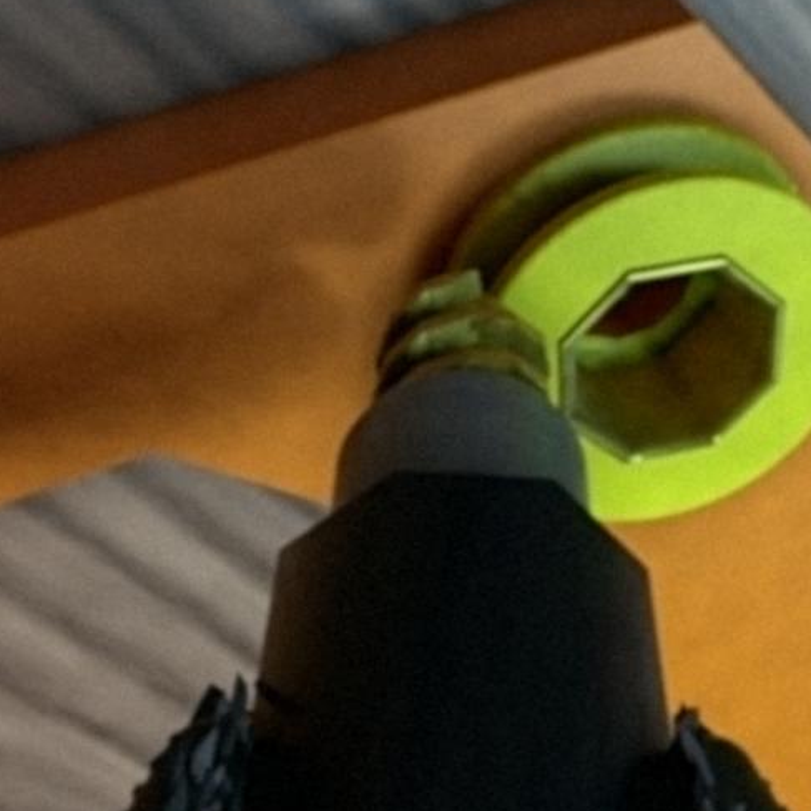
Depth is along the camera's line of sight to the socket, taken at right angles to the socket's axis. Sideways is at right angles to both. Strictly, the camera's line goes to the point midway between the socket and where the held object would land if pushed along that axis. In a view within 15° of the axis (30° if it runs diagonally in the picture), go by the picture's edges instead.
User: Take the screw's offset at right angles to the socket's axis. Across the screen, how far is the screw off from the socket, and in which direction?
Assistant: 13.4 mm to the left
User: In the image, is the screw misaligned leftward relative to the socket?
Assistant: Yes
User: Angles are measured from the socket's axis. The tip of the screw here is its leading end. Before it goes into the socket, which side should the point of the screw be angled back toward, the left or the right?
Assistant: It should be angled back toward the left.
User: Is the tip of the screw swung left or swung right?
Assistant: It's swung right.
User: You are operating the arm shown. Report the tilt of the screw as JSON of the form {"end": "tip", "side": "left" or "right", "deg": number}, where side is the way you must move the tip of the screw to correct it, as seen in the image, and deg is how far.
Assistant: {"end": "tip", "side": "left", "deg": 12}
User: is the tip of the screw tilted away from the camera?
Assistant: yes
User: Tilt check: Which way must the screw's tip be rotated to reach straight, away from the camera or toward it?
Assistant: The tip must be rotated 6° toward the camera.
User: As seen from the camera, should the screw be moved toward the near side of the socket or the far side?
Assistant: far
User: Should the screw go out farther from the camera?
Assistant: Yes
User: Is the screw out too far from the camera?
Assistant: No
